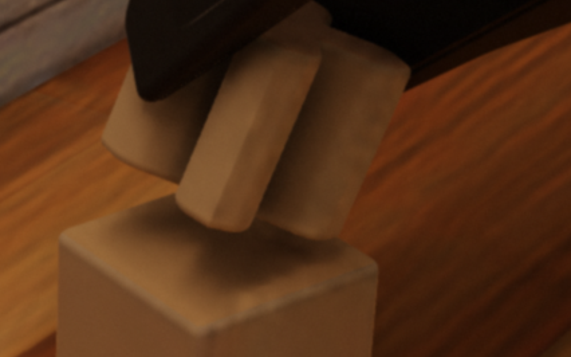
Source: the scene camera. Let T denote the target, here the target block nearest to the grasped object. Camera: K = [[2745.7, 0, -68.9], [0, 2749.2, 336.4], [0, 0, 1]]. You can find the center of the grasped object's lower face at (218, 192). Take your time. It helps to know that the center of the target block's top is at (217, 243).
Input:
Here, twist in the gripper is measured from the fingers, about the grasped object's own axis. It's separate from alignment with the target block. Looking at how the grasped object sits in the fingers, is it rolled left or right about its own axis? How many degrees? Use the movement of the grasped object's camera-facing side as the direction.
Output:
right, 3°

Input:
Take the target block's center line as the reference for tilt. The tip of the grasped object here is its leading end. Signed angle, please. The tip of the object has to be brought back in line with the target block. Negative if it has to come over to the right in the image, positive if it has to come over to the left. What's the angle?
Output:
-19°

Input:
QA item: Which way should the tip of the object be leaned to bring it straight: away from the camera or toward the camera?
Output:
The tip should be leaned 11° away from the camera.

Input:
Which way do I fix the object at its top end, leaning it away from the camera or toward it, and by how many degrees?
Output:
Toward the camera, 11°
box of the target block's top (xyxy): [54, 167, 384, 327]
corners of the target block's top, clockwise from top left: (54, 227), (234, 167), (384, 260), (198, 327)
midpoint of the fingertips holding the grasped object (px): (213, 73)
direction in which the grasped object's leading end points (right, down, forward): [-0.34, 0.87, 0.36]
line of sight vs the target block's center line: 61°
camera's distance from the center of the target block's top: 35.7 cm
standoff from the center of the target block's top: 7.3 mm
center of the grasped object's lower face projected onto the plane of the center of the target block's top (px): (215, 242)
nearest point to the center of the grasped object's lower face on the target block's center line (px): (220, 193)
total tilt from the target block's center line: 22°
